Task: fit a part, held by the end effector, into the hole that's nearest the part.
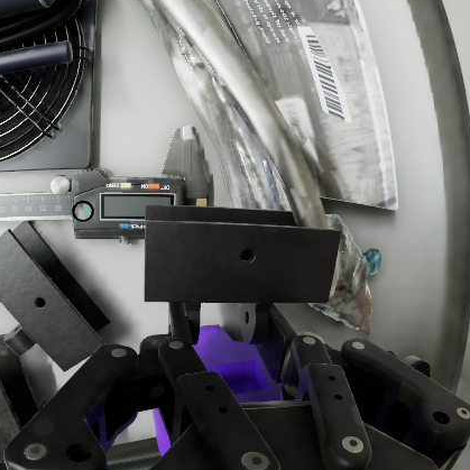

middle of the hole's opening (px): (224, 378)
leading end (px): (219, 340)
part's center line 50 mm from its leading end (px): (231, 233)
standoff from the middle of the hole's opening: 21.2 mm
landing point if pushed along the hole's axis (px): (220, 378)
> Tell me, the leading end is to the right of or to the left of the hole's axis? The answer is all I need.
left
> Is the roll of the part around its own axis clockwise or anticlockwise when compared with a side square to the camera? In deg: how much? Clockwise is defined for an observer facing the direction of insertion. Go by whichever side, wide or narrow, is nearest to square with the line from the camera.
anticlockwise, 14°
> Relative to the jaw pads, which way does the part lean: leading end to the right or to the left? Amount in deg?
0°
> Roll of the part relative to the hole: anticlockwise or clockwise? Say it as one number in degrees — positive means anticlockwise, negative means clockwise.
0
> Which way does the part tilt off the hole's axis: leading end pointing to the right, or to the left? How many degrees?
left, 9°
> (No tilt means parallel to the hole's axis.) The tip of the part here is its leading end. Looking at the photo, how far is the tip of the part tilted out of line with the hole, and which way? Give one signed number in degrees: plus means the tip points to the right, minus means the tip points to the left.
-9°
